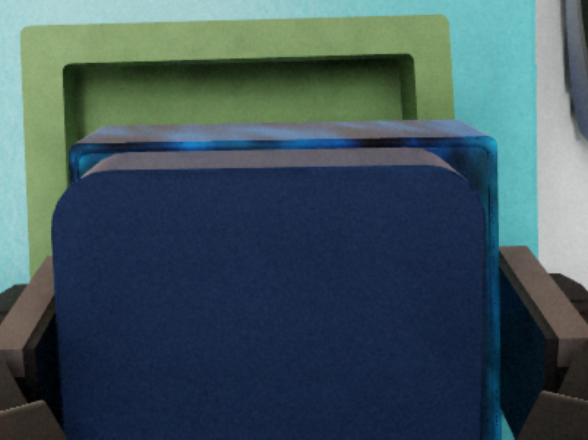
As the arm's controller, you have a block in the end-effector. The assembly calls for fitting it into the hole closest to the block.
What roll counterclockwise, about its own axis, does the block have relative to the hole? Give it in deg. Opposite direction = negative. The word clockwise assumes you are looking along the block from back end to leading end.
-1
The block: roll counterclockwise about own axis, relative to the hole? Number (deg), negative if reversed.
-1
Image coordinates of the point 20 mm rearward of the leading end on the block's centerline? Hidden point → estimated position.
(292, 336)
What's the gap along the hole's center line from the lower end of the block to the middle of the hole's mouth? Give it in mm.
Unclear when looking along the axis: about 3 to 21 mm. A look from the side would settle it.
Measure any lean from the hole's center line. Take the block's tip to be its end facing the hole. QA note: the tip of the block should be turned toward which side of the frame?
Left
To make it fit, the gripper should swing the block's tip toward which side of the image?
Left
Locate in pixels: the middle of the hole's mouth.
(252, 232)
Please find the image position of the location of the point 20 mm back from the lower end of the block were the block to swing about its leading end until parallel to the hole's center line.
(300, 323)
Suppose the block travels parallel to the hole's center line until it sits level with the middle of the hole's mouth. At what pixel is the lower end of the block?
(284, 283)
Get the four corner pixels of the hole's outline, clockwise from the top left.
(62, 61), (425, 53), (432, 394), (75, 411)
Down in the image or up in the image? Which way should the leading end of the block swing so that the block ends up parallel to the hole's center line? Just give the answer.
Down
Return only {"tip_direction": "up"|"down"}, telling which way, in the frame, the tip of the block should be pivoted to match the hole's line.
{"tip_direction": "down"}
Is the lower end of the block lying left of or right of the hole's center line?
Right
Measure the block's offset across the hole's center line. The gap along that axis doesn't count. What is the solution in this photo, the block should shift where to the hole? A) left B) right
A
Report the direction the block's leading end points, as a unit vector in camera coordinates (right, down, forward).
[0.00, -0.16, 0.99]
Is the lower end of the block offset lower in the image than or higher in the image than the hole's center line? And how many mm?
10.2 mm lower
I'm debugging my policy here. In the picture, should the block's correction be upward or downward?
Upward
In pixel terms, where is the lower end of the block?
(290, 297)
